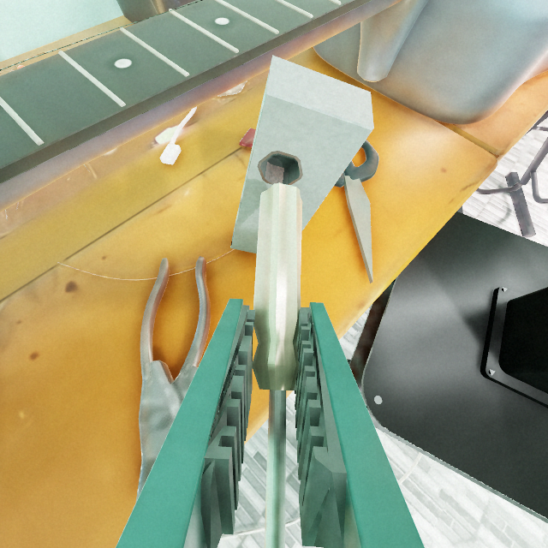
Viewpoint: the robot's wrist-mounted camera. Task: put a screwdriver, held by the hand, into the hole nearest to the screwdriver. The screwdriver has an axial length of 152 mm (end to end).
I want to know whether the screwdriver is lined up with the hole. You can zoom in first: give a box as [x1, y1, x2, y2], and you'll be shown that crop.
[130, 60, 450, 380]
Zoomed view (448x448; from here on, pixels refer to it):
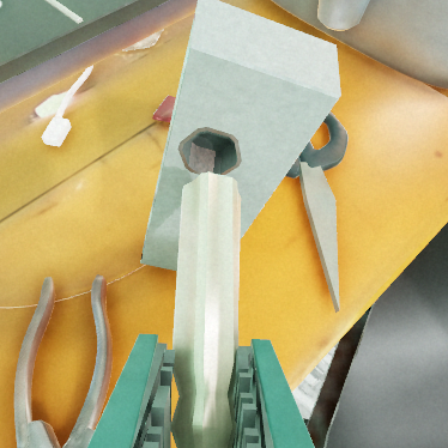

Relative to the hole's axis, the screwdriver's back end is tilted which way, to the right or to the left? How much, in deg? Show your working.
Leading end at (212, 185)
50 mm back along its center line: (207, 368)
If it were straight, that would be at (193, 368)
The difference has a component of 14.3 px to the right
At about 4.67 px/mm, that's 14.3 / 4.67 = 3.1 mm
Its back end leans asin(3.1 / 50) = 4° that way, so its leading end points to the left
Answer: Right, 4°

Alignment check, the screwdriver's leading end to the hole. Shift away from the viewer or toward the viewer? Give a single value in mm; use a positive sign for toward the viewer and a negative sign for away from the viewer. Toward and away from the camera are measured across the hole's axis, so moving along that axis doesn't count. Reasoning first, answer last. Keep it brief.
Leading end at (212, 185), hole at (210, 154)
Gap along the axis ≈ 19.1 mm
Pushed straight in, it lands at (217, 134)
Its miss has a component of 21.2 px toward the viewer
Scale that way ≈ 2.65 px/mm
Offset = 21.2 / 2.65 = 8.0 mm
Answer: -8.0

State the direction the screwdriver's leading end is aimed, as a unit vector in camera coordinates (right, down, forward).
[0.03, -0.91, 0.41]

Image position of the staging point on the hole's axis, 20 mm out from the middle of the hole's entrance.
(204, 206)

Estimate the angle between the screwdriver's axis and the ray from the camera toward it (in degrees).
48°
